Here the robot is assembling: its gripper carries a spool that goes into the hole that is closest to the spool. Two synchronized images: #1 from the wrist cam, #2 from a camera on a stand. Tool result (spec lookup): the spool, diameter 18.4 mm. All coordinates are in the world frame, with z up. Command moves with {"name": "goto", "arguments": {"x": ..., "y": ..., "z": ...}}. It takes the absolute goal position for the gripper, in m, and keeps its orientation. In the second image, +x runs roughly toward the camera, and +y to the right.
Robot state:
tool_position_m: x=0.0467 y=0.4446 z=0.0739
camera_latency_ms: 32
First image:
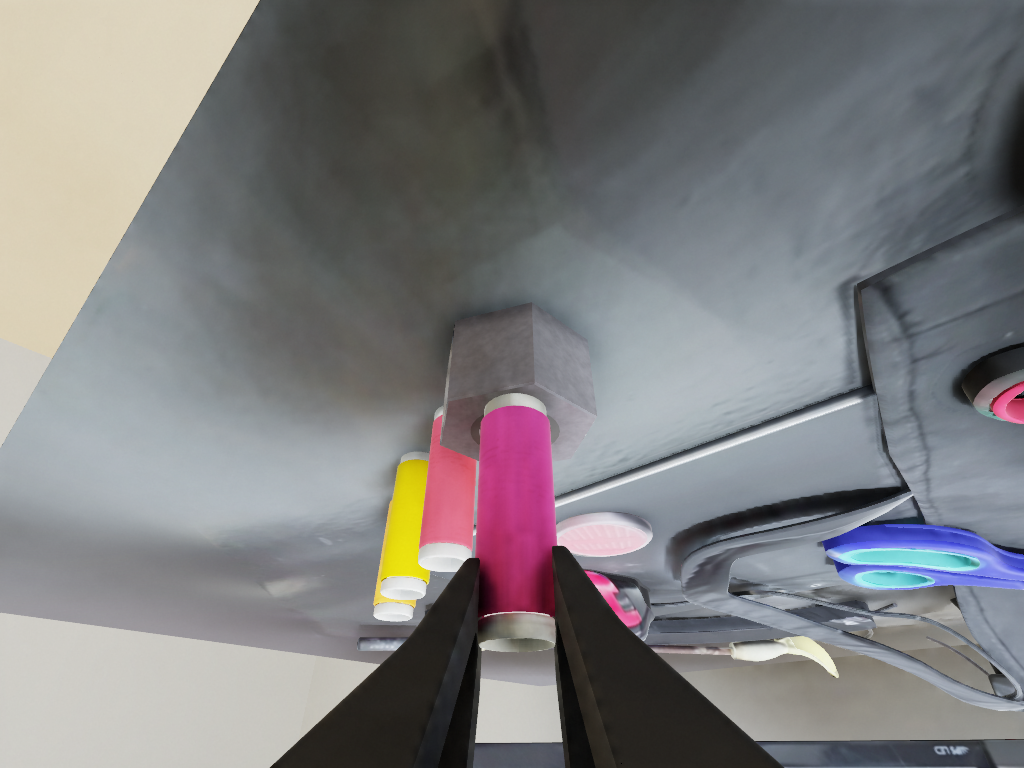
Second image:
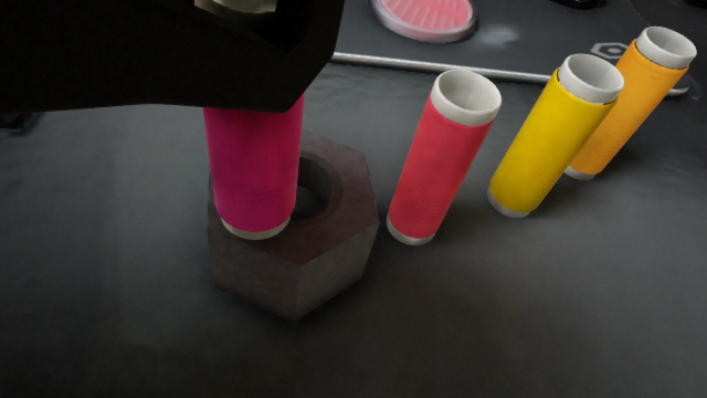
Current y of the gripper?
0.4446

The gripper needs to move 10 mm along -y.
{"name": "goto", "arguments": {"x": 0.0467, "y": 0.4346, "z": 0.0739}}
